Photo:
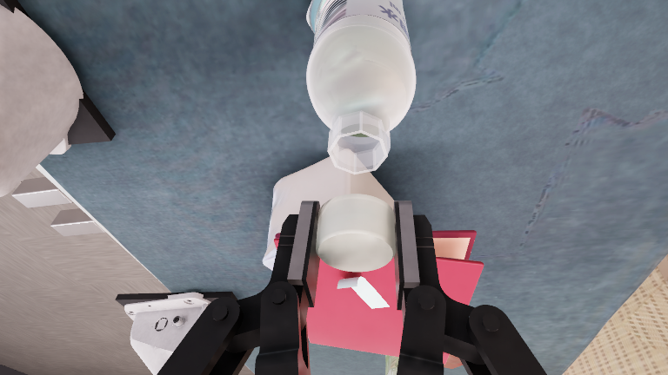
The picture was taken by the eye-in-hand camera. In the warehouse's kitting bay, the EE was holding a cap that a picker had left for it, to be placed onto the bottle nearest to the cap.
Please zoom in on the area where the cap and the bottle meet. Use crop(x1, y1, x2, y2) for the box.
crop(250, 50, 460, 260)
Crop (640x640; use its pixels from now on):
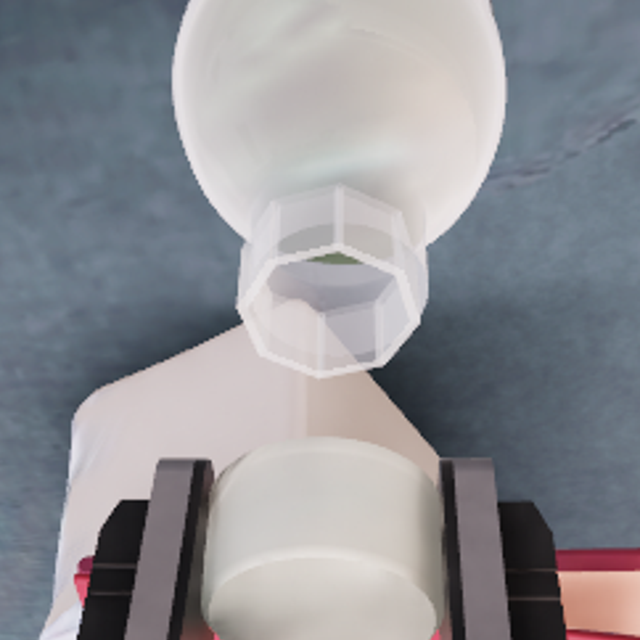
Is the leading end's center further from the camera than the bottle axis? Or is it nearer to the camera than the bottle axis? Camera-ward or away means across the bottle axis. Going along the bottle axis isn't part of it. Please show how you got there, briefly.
Leading end at [324, 511], bottle at [328, 315]
Gap along the axis ≈ 25.8 mm
Pushed straight on, it lands at [325, 375]
Its miss has a component of 60.2 px further from the camera
Scale that way ≈ 4.89 px/mm
Offset = 60.2 / 4.89 = 12.3 mm
Final answer: Further
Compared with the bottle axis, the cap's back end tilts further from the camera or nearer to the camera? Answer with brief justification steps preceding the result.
If it were straight, the cap would be seen about 53° from end-on
It's seen about 54° from end-on
Its back end leans 54 - 53 = 1° further from the camera, so its leading end points nearer to the camera
Final answer: Further
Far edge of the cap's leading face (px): [323, 574]
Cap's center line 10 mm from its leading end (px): [322, 573]
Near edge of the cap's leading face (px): [325, 436]
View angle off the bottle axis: 43 degrees
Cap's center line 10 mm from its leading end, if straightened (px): [323, 572]
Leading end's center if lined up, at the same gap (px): [327, 452]
